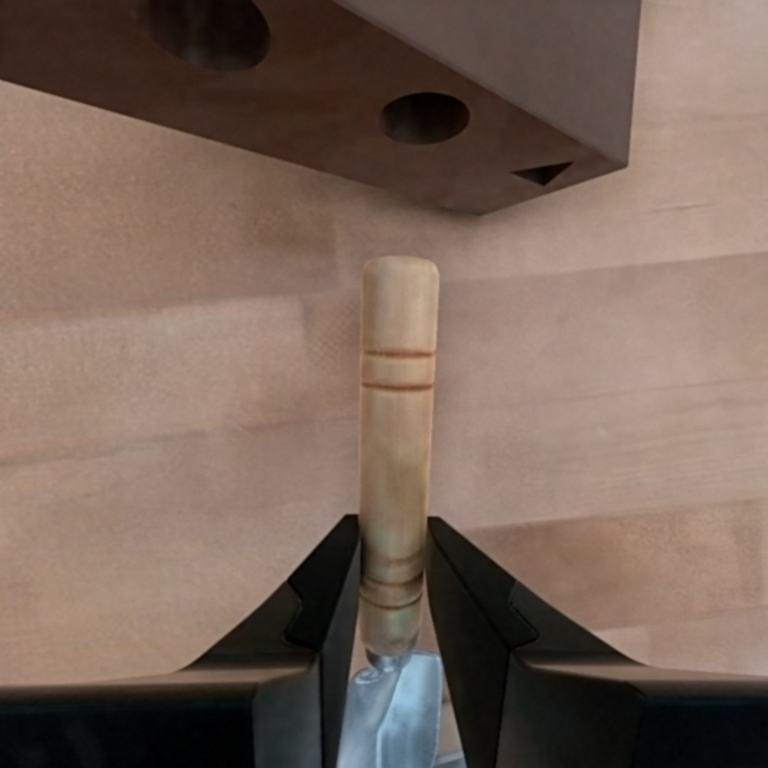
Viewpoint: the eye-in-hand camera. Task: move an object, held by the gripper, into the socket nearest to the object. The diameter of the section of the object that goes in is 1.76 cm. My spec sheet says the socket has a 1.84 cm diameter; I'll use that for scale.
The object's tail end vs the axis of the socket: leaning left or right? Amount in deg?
0 degrees

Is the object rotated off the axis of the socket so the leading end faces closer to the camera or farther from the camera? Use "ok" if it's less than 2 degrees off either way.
Closer

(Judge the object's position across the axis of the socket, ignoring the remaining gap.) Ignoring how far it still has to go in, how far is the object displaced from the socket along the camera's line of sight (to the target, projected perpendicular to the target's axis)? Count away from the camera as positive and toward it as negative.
+5.1 mm

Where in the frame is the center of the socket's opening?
[423, 121]

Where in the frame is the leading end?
[400, 258]

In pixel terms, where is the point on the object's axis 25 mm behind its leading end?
[397, 370]

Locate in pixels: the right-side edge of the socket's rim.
[470, 120]

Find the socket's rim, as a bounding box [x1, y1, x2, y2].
[377, 92, 470, 145]

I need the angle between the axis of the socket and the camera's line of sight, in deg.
62

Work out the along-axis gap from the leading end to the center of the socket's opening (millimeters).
25.3

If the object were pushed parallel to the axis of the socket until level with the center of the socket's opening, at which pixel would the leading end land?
[402, 135]
